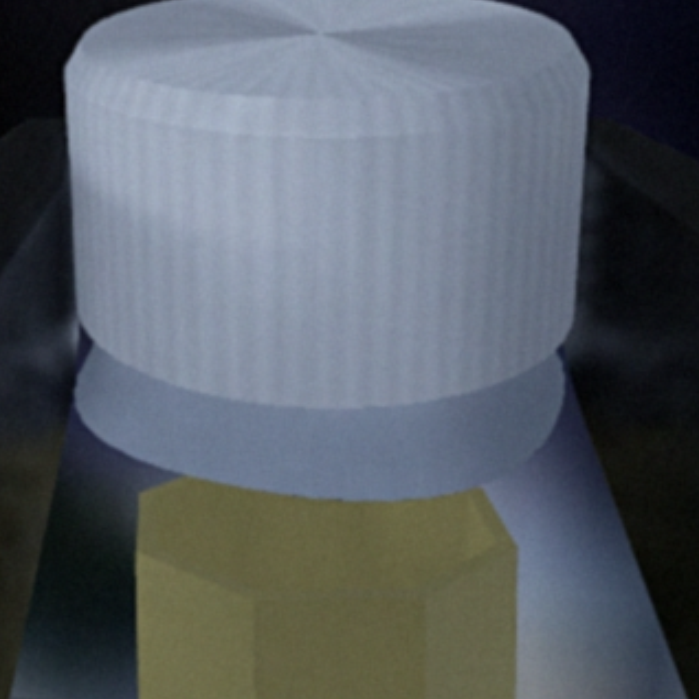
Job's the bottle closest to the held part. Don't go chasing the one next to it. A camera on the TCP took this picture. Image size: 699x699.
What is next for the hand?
Tilt the held part's upper end 10.3° farther from the camera, pivoting on its leading end. Move the held part 4 mm farther from the camera. Then push it straight on.
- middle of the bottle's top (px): (319, 517)
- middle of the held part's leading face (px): (319, 369)
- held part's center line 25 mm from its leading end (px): (321, 52)
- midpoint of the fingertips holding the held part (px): (291, 182)
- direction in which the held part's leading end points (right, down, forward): [0.03, 0.95, 0.30]
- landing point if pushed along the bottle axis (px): (320, 535)
